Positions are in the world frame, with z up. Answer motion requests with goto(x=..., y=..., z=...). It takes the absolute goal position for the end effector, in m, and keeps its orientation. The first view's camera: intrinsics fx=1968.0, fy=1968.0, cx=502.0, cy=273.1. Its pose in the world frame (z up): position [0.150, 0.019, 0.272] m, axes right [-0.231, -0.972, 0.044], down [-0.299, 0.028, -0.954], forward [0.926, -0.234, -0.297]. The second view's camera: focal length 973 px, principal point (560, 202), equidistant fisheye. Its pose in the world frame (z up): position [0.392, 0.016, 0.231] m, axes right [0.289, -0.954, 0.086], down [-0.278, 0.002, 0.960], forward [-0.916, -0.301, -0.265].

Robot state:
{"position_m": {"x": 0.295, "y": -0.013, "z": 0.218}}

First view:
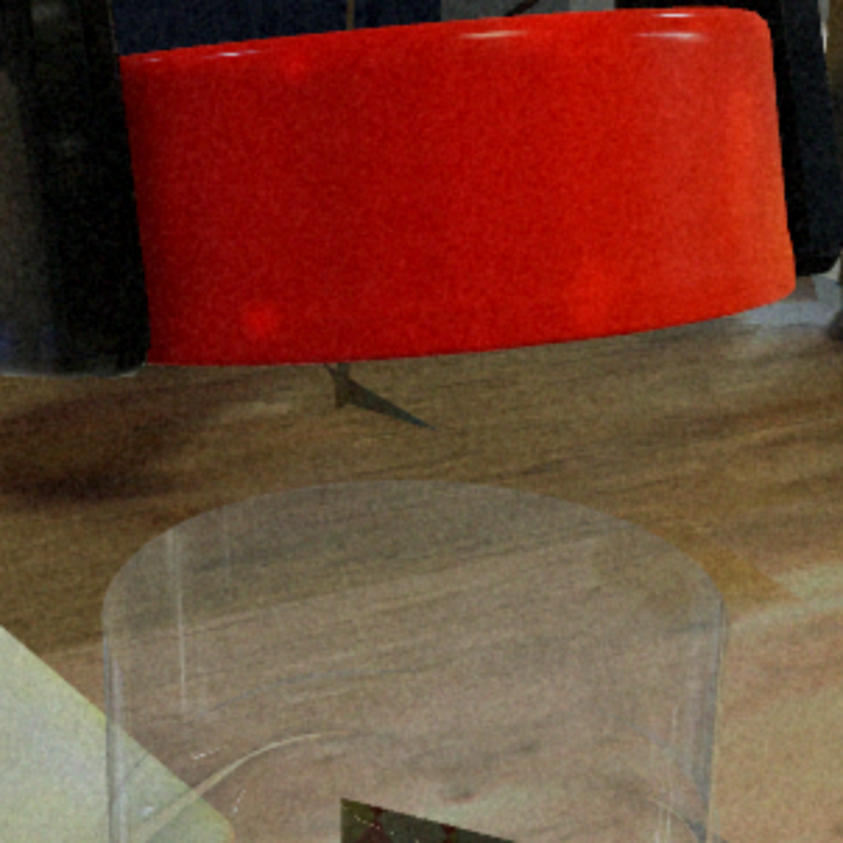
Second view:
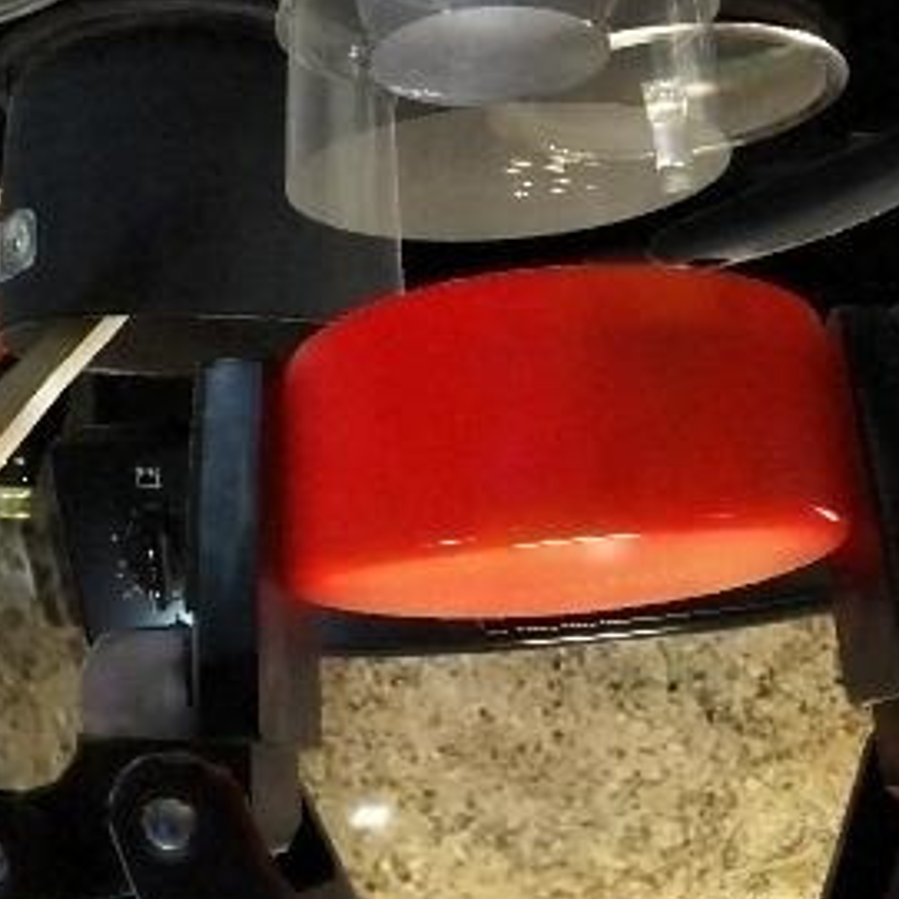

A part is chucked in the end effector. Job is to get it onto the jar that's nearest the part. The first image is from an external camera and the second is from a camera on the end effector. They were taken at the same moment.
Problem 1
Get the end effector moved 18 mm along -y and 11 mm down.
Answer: goto(x=0.295, y=-0.031, z=0.207)
